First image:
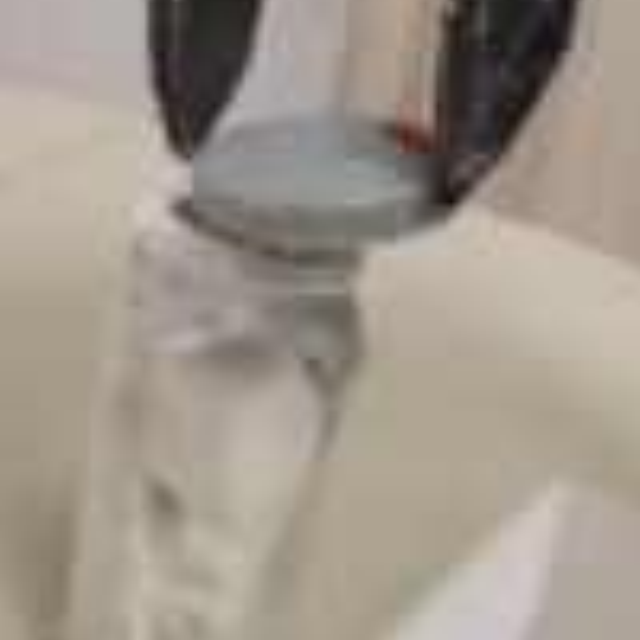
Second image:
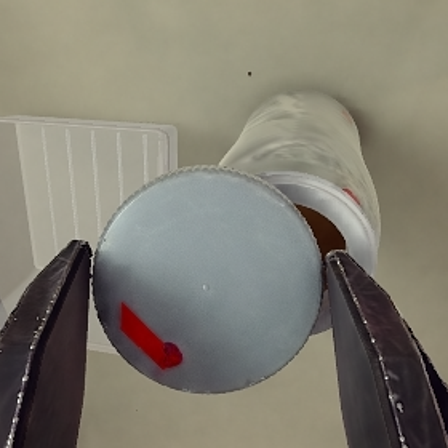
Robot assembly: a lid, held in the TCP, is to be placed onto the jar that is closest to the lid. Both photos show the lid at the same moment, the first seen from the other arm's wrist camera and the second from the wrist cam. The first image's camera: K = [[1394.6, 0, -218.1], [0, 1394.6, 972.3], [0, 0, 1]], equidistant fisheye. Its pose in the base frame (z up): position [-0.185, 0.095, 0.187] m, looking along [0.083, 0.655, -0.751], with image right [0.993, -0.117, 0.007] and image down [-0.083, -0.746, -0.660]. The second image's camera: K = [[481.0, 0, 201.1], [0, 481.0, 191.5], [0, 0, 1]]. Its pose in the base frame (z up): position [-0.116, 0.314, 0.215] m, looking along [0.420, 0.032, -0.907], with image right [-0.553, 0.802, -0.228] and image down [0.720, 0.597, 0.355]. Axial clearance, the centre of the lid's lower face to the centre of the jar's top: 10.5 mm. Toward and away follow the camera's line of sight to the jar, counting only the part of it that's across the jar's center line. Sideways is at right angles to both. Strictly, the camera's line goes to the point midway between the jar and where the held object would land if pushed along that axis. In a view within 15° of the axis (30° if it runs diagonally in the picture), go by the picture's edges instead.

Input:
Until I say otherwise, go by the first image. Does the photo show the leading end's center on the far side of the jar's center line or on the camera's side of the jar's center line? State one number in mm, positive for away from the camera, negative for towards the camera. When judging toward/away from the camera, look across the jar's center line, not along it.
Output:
-9

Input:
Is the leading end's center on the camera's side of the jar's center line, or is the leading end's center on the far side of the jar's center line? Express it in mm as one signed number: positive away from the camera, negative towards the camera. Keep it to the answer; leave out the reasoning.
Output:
-9

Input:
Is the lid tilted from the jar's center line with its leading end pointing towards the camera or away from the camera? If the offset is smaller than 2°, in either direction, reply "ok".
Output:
away

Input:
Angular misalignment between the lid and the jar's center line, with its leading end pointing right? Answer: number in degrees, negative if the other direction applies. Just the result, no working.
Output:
16

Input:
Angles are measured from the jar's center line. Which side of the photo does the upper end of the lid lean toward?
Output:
The left.

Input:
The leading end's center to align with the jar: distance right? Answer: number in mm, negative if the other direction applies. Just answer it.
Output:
-13

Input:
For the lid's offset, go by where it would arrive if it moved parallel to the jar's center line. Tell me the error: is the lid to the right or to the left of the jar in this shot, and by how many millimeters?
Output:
To the right, 13 millimeters
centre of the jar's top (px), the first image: [253, 219]
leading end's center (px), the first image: [327, 196]
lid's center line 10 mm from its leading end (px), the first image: [322, 148]
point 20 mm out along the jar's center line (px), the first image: [268, 125]
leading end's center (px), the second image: [207, 274]
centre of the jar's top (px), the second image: [279, 265]
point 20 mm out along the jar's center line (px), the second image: [272, 313]
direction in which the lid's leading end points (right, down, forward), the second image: [0.05, -0.12, 0.99]
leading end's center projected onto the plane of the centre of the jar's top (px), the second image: [216, 253]
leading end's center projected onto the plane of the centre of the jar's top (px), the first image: [318, 247]
